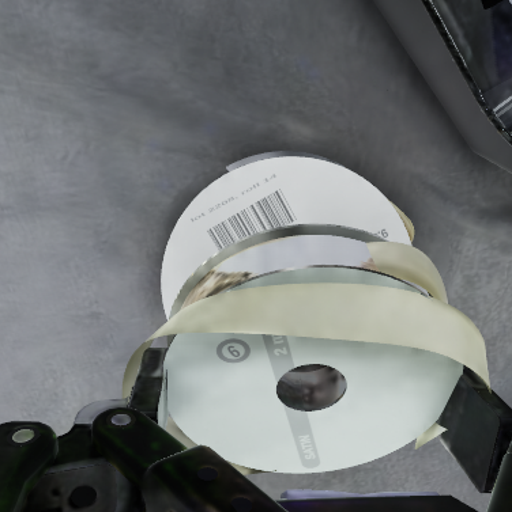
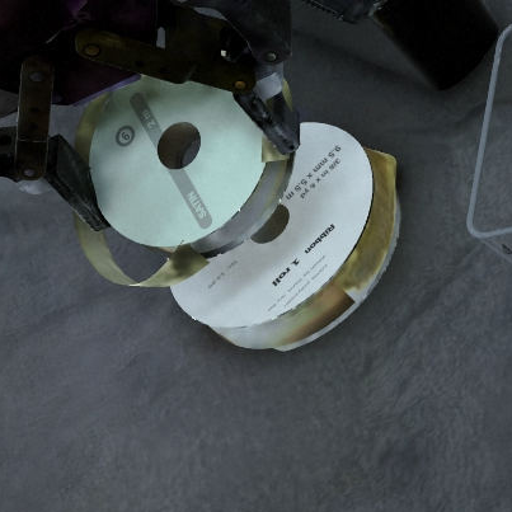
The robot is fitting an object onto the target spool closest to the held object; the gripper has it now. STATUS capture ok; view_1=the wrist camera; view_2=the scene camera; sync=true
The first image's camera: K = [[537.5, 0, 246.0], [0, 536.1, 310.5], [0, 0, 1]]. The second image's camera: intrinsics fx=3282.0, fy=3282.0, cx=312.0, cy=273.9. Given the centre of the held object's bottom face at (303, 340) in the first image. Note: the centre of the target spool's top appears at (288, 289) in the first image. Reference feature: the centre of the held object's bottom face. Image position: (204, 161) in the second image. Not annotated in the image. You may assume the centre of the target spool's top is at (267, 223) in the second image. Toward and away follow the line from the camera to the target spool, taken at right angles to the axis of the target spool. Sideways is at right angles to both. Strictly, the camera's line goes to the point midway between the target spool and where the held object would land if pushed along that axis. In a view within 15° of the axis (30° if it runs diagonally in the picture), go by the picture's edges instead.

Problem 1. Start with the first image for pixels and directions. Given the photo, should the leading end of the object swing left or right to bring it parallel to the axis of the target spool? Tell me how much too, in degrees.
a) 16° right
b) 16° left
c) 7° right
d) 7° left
d
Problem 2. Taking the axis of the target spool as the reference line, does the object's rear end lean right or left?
left
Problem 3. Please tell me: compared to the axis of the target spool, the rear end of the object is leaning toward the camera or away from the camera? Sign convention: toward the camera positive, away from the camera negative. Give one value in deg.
-17
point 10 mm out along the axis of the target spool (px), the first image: (292, 298)
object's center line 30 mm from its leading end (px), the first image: (315, 417)
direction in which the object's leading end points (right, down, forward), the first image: [-0.03, -0.64, 0.77]
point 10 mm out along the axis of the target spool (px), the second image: (254, 209)
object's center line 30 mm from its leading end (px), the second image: (165, 137)
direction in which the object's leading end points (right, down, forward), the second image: [0.48, 0.28, 0.83]
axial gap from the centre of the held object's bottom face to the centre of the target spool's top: 46 mm
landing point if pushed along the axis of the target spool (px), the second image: (266, 224)
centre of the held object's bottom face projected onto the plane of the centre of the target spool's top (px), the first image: (286, 290)
